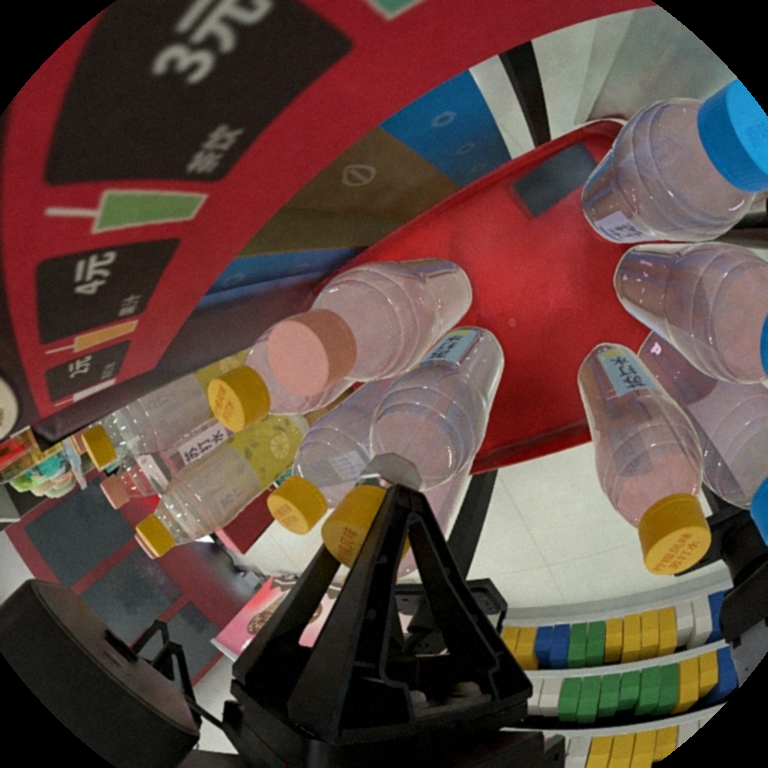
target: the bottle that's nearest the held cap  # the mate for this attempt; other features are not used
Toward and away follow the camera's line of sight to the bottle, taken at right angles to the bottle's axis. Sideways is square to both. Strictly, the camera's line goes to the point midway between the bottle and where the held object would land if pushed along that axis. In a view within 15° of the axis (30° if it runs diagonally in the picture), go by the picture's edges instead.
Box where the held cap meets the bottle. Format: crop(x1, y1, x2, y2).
crop(340, 440, 500, 600)
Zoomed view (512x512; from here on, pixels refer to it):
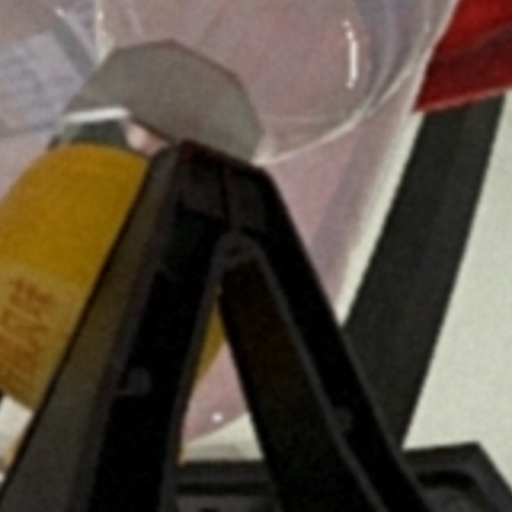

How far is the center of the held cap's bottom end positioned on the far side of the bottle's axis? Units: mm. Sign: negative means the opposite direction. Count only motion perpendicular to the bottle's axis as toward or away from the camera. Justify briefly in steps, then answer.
Leading end at (129, 247), bottle at (128, 185)
Gap along the axis ≈ 11.1 mm
Pushed straight on, it lands at (167, 189)
Its miss has a component of 17.3 px toward the camera
Scale that way ≈ 4.98 px/mm
Offset = 17.3 / 4.98 = 3.5 mm
Final answer: -3.5

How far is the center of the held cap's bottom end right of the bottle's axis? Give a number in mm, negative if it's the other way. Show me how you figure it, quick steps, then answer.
Leading end at (129, 247), bottle at (128, 185)
Gap along the axis ≈ 11.1 mm
Pushed straight on, it lands at (167, 189)
Its miss has a component of 34.7 px right
Scale that way ≈ 7.81 px/mm
Offset = 34.7 / 7.81 = 4.4 mm
Final answer: +4.4
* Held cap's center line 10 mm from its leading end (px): (89, 304)
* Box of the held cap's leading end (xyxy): [16, 144, 253, 338]
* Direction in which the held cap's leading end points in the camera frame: [0.44, -0.36, 0.82]
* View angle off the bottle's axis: 51°
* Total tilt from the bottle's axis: 1°
